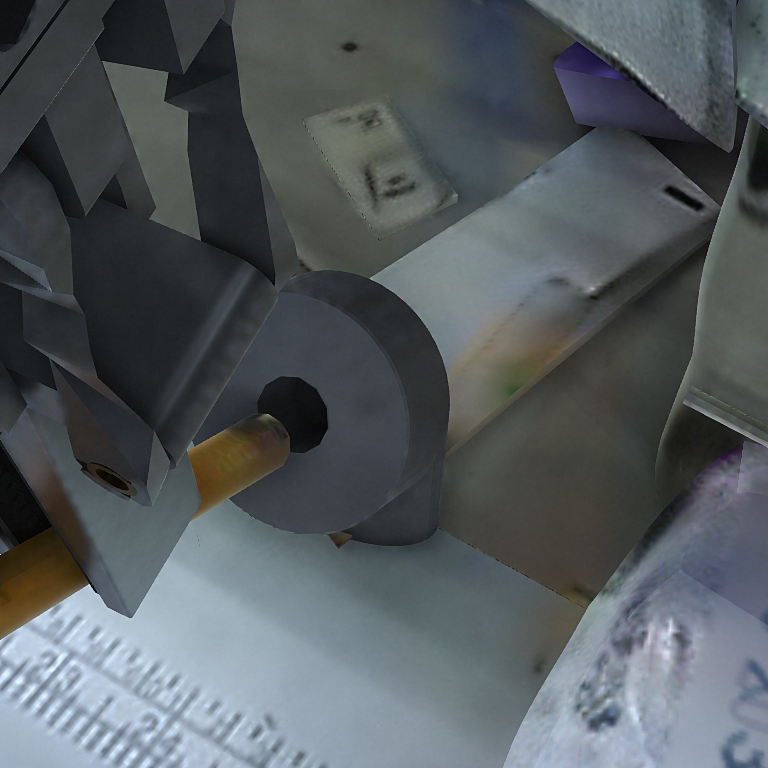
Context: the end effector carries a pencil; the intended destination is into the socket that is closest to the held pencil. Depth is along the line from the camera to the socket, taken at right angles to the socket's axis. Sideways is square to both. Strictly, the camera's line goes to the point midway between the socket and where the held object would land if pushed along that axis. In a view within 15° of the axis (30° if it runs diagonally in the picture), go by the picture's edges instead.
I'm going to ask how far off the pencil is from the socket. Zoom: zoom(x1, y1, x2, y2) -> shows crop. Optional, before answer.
zoom(120, 260, 380, 520)
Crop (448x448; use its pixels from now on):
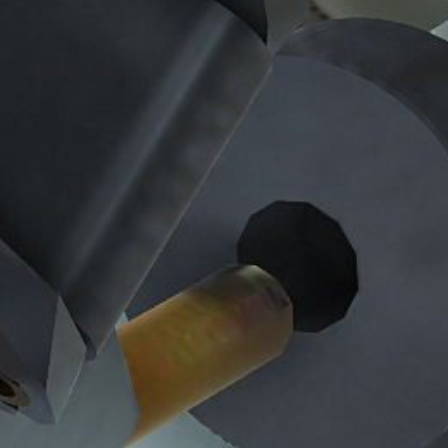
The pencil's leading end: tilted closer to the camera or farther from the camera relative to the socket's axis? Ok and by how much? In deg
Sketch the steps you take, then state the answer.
If it were straight, the pencil would be seen about 34° from end-on
It's seen about 29° from end-on
Its rear end leans 34 - 29 = 5° closer to the camera, so its leading end points farther from the camera
Final answer: farther, 5°
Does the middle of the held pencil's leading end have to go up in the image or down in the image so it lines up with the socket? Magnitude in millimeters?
up, 1.8 mm
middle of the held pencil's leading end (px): (250, 312)
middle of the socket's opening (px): (296, 266)
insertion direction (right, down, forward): [0.42, -0.24, 0.87]
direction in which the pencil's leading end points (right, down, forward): [0.35, -0.21, 0.91]
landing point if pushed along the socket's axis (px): (294, 287)
